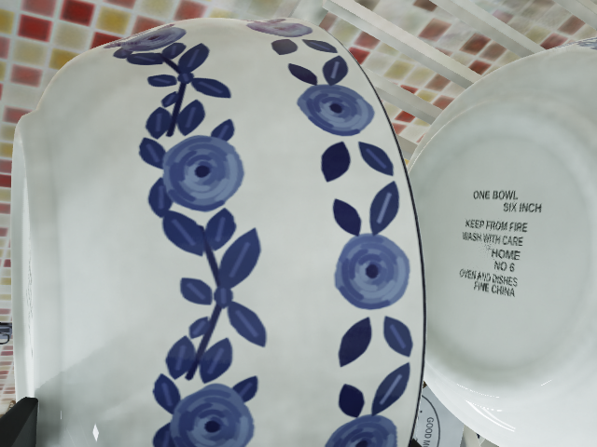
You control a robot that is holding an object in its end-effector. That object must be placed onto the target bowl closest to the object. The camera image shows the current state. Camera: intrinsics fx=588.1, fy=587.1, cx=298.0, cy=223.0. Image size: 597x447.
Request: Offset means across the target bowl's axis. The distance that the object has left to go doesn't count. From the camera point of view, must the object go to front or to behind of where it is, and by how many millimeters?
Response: To front, 36 mm
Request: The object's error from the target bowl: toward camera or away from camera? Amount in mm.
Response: Away from camera, 36 mm.
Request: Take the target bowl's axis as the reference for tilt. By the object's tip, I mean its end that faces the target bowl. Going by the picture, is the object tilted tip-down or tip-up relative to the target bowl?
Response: tip-up
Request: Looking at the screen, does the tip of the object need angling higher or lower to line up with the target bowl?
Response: Lower
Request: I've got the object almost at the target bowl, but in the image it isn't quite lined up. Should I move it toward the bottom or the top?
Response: top
